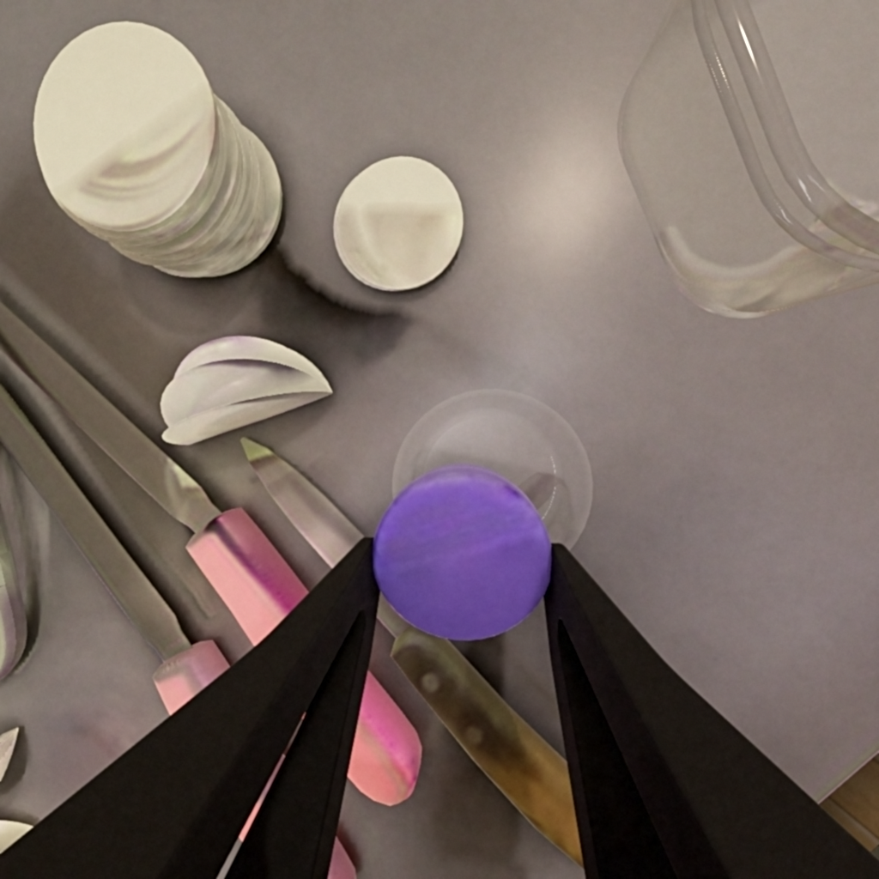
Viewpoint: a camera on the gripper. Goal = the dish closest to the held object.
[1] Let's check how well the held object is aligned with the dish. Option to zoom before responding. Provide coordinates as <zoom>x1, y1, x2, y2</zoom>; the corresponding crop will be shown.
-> <zoom>220, 320, 600, 700</zoom>
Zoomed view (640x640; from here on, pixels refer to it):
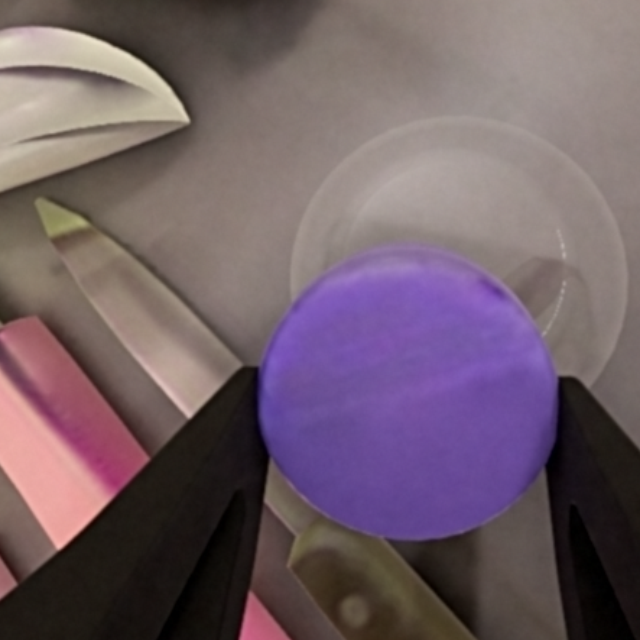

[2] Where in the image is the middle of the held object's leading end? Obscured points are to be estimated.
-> [407, 352]

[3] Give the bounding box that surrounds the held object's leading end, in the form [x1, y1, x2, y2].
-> [294, 242, 524, 457]

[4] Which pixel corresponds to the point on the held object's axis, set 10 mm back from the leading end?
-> [406, 380]

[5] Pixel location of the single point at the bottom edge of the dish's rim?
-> [453, 438]

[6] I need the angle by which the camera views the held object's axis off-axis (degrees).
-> 23

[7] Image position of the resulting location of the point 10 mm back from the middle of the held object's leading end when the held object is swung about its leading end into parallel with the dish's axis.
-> [405, 375]

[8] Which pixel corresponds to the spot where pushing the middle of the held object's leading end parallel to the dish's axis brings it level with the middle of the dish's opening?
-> [408, 333]

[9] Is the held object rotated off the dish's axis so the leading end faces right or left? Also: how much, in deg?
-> 0°

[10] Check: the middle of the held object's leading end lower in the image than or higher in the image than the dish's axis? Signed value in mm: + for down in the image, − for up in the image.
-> 9.1

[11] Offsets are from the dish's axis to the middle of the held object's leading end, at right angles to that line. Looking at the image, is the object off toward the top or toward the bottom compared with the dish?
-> It's off toward the bottom of the image.

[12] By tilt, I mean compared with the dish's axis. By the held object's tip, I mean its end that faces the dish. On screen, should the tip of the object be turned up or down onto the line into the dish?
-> down

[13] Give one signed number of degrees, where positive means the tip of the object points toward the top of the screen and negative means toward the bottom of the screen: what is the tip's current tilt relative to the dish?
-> 5

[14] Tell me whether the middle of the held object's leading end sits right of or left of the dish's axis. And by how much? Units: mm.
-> 8.2 mm left

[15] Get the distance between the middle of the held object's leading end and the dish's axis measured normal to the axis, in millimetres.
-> 12.3
